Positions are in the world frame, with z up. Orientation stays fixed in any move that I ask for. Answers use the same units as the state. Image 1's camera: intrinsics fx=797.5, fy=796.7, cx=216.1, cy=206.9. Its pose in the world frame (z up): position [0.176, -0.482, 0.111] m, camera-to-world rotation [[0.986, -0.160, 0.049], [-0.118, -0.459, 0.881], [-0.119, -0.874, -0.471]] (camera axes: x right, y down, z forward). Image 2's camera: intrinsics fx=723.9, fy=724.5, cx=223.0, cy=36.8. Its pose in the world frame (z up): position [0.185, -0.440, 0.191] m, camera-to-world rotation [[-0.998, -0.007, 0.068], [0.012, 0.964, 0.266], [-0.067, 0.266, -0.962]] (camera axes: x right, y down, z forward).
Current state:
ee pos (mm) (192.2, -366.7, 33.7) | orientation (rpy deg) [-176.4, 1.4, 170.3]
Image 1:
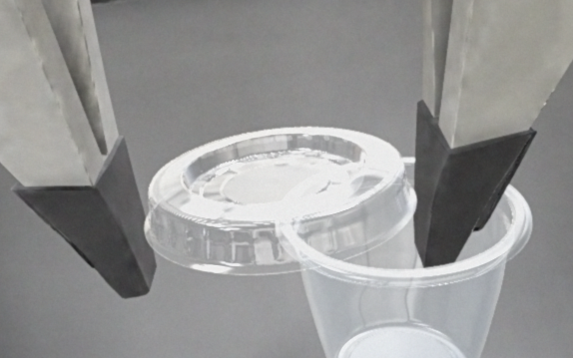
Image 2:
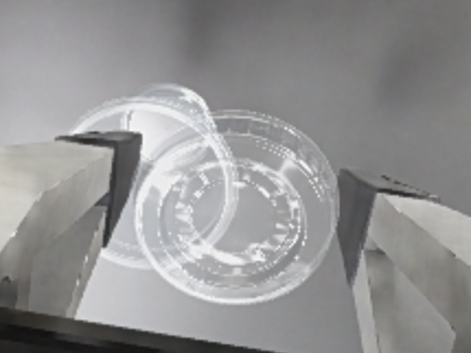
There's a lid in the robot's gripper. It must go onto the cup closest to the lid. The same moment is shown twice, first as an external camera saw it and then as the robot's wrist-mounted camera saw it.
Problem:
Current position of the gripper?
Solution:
(192.2, -366.7, 33.7)

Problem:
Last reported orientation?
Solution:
[-176.4, 1.4, 170.3]
